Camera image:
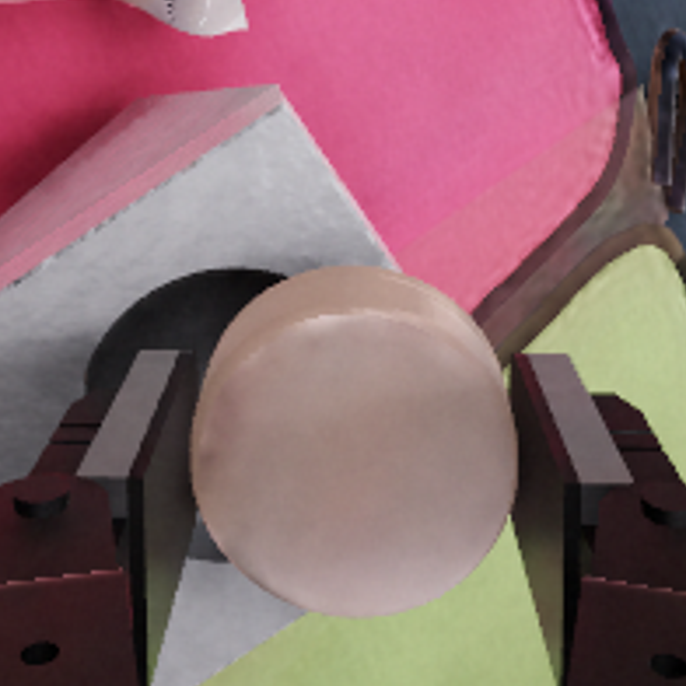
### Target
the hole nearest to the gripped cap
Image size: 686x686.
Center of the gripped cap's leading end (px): (354, 412)
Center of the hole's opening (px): (232, 417)
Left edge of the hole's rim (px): (79, 443)
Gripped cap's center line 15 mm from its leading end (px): (352, 464)
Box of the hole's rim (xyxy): [77, 267, 385, 562]
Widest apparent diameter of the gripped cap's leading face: 307 px
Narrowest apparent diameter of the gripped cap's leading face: 290 px
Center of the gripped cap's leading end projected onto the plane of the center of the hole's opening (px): (349, 396)
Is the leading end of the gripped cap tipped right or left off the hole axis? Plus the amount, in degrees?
Right, 7 degrees
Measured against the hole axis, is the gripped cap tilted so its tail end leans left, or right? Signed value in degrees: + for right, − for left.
-7
